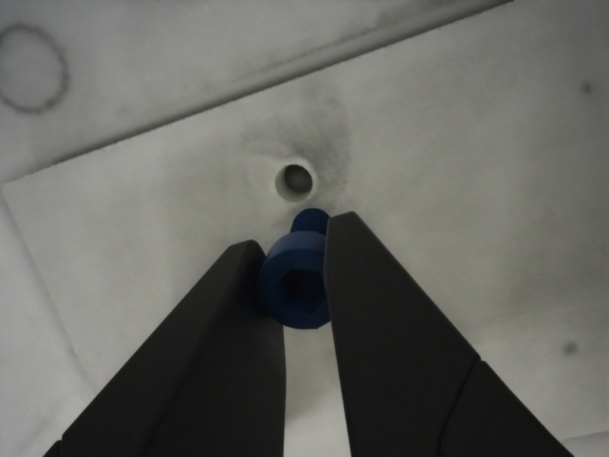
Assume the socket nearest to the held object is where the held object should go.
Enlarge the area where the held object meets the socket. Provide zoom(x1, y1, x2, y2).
zoom(240, 140, 410, 310)
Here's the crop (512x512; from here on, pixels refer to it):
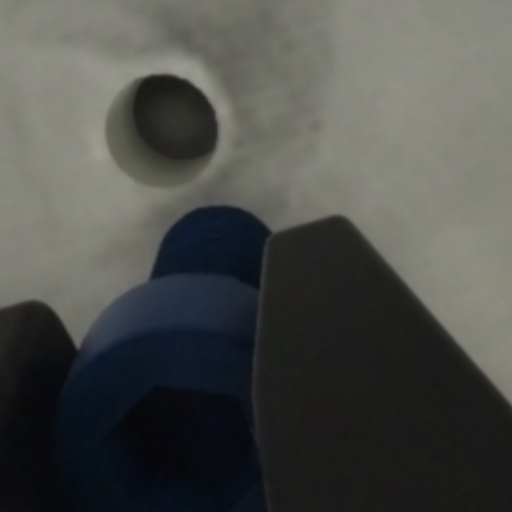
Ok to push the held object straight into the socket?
No. Tilt the held object's rear end 2 deg to the left and 5 deg toward the top of the picture, pivoting on its leading end. Shift the held object 7 mm to the left and 6 mm toward the top of the picture. Then slide it straight in.
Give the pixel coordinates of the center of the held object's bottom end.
[219, 261]
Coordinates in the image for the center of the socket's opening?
[161, 130]
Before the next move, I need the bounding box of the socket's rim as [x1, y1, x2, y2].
[106, 75, 217, 186]
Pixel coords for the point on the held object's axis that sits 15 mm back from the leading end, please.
[204, 348]
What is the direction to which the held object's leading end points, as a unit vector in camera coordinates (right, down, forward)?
[0.08, -0.32, 0.94]
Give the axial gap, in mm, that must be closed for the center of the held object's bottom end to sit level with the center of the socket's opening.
Hard to tell when looking along the axis: about 13 to 24 mm. A side view would settle it.
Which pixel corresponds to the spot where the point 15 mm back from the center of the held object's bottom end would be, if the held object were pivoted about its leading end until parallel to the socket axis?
[193, 324]
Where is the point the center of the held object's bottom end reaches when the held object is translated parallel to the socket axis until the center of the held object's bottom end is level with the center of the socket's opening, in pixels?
[243, 205]
